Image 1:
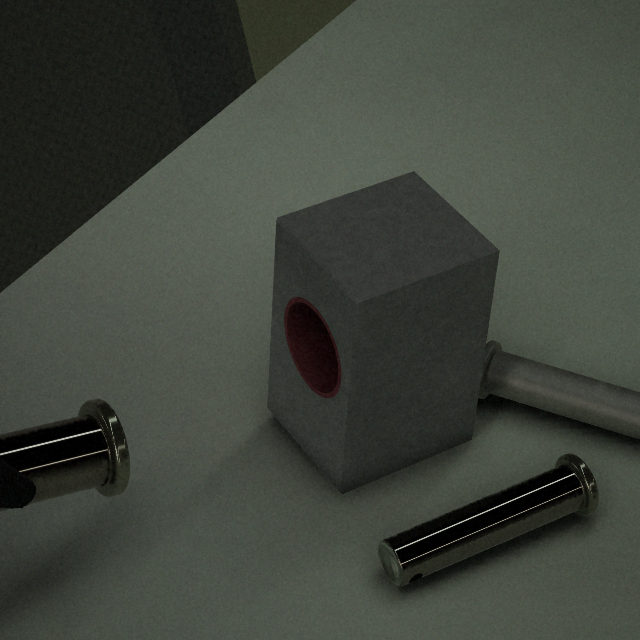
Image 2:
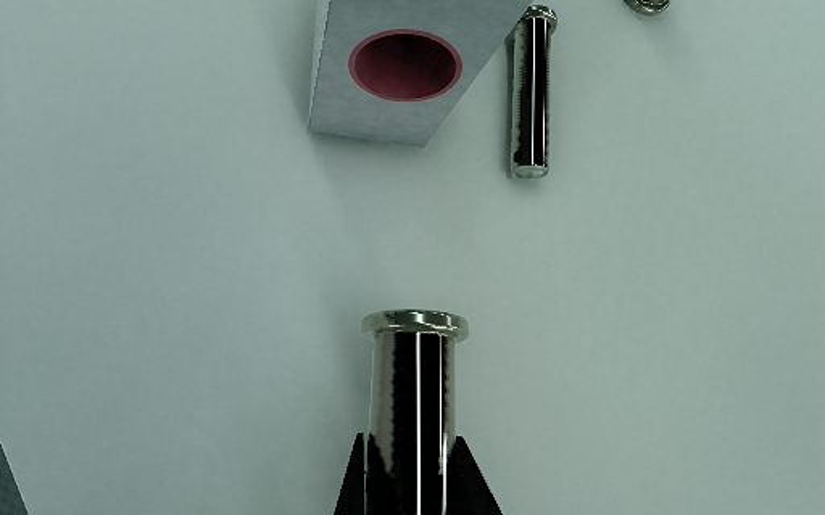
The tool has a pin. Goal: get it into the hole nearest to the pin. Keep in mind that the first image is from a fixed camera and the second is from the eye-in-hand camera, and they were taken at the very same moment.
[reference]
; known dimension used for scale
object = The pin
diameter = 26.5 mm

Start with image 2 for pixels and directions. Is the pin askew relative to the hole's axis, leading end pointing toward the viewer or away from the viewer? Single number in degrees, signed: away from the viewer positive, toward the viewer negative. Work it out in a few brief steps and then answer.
Leading end at [414, 320]
30 mm back along its center line: [411, 454]
If it were straight, that would be at [413, 452]
The difference has a component of 3.7 px toward the viewer
At about 0.97 px/mm, that's 3.7 / 0.97 = 3.8 mm
Its rear end leans asin(3.8 / 30) = 7° that way, so its leading end points away from the viewer
Answer: 7
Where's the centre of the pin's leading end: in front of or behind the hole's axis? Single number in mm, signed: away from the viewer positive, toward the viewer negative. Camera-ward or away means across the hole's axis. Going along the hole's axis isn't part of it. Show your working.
Image 2: leading end at [414, 320], hole at [405, 70]
Image 1: leading end at [110, 446], hole at [312, 347]
Let g be the gap along the axis, d the offset away from image 2's camera, and s the offset to the right in image 2
s ≈ 3.2 mm
In image 2 it looks 56.4 mm out along the axis: 0.81 g + 0.58 d - 0.01 s = 56.4
In image 1 it looks 5.5 mm across the axis (down is positive): 0.87 d + 0.5 s = 5.5
Solving: g = 66.5 mm, d = 4.5 mm
Answer: 4.5
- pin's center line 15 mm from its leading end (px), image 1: [58, 458]
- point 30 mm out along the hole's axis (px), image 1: [220, 382]
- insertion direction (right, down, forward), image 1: [0.84, -0.31, 0.43]
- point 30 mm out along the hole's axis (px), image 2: [403, 174]
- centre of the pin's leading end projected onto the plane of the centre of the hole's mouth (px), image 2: [417, 80]
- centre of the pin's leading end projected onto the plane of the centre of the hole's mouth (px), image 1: [319, 365]
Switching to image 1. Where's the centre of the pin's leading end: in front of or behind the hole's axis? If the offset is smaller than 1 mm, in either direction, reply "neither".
neither
